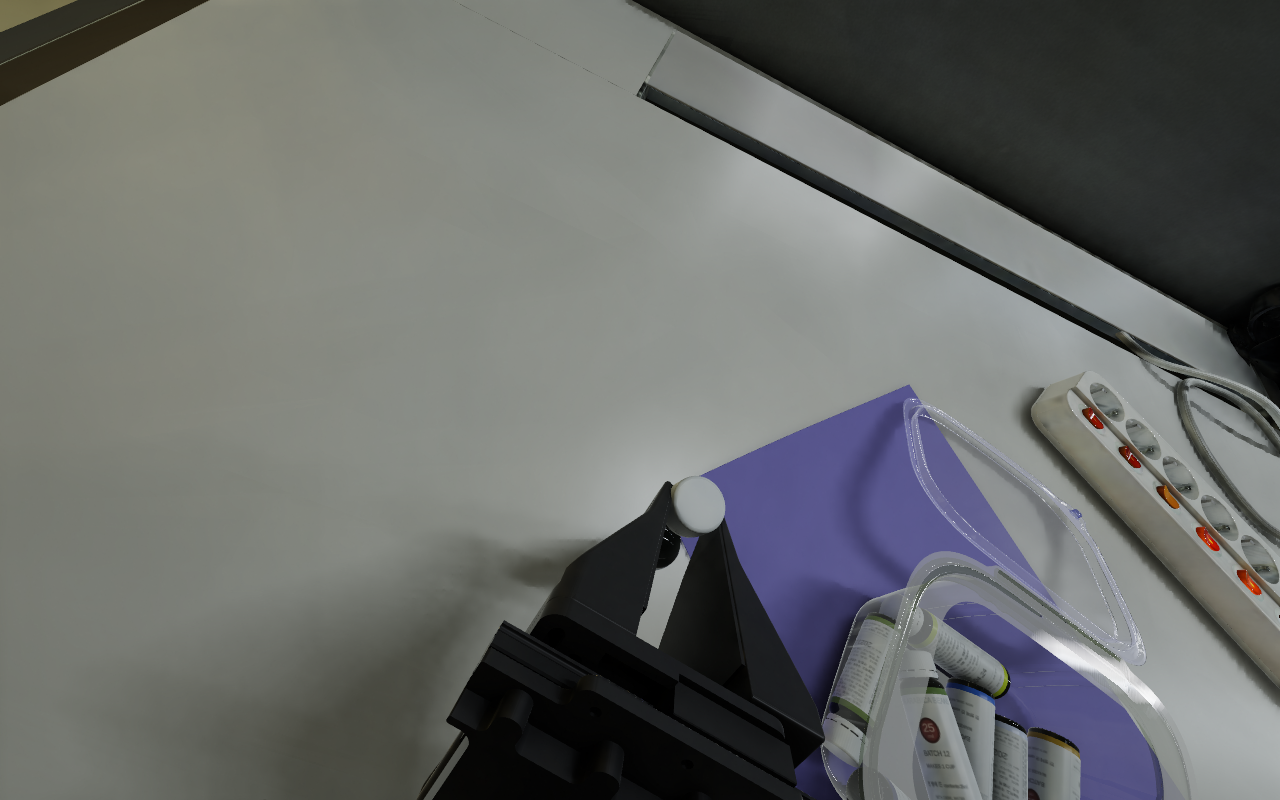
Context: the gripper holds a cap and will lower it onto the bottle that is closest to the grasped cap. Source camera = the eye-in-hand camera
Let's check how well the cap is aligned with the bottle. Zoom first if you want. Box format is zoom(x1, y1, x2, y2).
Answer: zoom(590, 460, 710, 580)
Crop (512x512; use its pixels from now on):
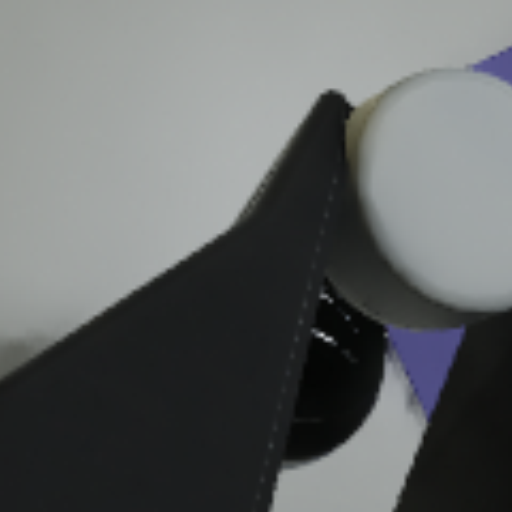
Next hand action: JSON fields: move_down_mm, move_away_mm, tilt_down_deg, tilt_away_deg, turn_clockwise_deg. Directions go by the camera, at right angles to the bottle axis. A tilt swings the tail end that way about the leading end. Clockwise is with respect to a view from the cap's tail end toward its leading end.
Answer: {"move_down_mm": 6.7, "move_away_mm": -2.3, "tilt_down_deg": 0, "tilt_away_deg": 0, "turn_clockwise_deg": 0}
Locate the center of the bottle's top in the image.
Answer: (315, 335)
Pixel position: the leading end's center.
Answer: (410, 213)
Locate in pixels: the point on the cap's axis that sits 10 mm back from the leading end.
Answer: (454, 192)
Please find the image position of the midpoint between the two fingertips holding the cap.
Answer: (423, 211)
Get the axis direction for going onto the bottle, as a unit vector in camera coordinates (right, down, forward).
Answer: [-0.30, 0.41, 0.86]
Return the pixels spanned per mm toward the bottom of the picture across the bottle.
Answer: 10.1
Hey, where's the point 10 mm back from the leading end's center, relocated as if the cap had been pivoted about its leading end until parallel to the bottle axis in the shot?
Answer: (454, 191)
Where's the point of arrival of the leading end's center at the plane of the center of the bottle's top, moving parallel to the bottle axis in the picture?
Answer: (307, 266)
